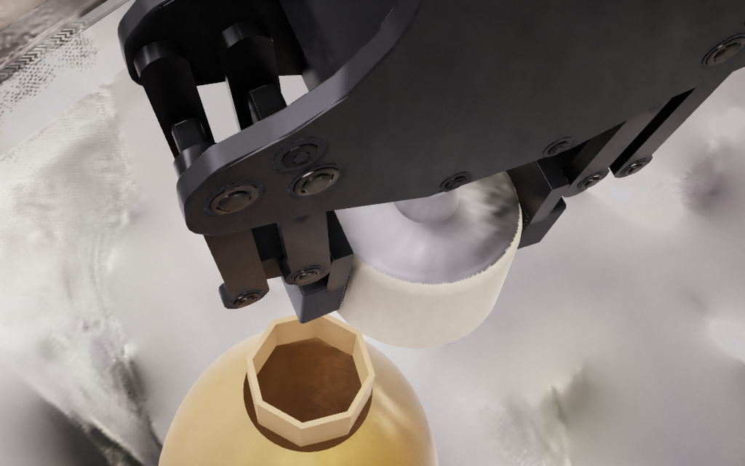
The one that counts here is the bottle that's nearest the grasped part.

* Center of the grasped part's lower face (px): [410, 269]
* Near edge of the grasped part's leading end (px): [399, 350]
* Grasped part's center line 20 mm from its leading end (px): [423, 212]
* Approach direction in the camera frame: [-0.09, 0.54, 0.84]
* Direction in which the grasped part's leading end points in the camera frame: [-0.08, 0.55, 0.83]
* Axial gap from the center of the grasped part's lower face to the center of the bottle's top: 44 mm
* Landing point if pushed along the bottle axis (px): [387, 358]
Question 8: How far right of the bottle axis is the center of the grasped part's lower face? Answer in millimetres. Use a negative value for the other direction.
18
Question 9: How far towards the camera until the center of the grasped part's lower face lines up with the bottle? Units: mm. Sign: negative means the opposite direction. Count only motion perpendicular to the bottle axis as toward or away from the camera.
6
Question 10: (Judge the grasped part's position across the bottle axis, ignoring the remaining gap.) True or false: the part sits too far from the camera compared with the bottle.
True
